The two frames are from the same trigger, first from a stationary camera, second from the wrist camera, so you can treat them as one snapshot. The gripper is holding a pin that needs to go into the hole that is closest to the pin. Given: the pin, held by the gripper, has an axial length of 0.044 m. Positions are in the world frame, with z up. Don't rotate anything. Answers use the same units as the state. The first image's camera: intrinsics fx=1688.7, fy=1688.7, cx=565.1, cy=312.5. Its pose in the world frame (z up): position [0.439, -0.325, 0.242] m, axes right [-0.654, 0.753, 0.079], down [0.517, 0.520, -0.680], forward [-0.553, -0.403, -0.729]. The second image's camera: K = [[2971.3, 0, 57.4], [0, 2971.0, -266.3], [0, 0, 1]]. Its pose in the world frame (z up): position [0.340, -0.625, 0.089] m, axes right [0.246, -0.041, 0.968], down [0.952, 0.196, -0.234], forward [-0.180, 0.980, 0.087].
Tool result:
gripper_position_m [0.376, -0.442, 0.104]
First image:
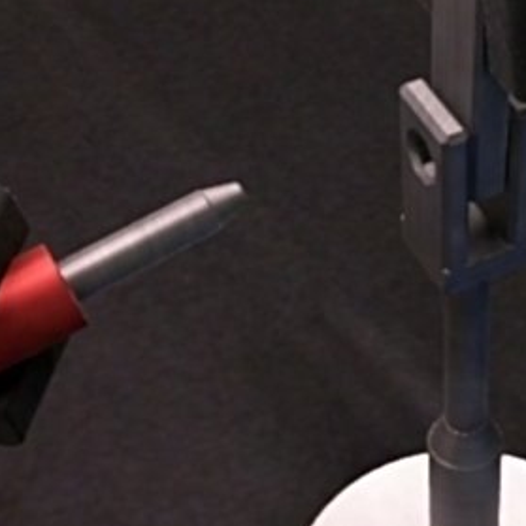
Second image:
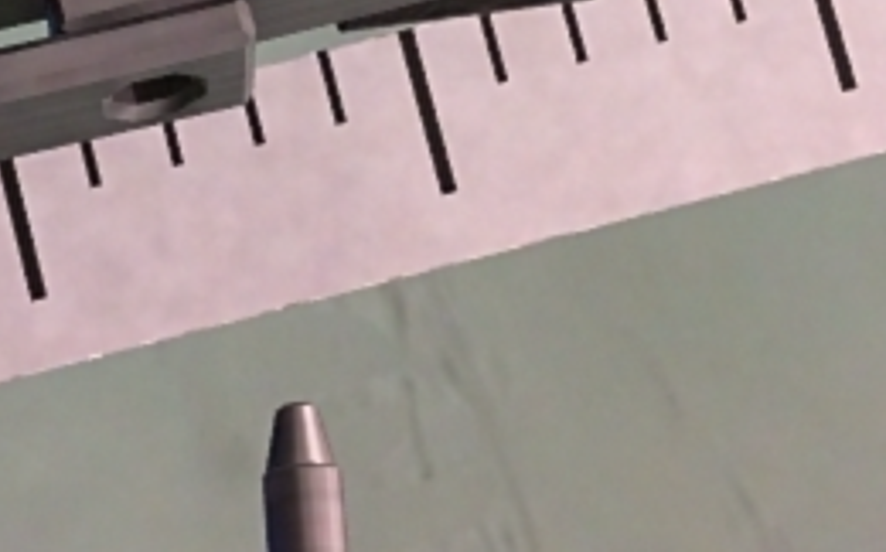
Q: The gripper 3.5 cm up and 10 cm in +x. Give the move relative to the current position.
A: [0.100, 0.000, 0.035]
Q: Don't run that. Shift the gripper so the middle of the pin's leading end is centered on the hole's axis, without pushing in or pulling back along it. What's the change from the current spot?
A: [0.000, 0.000, -0.004]
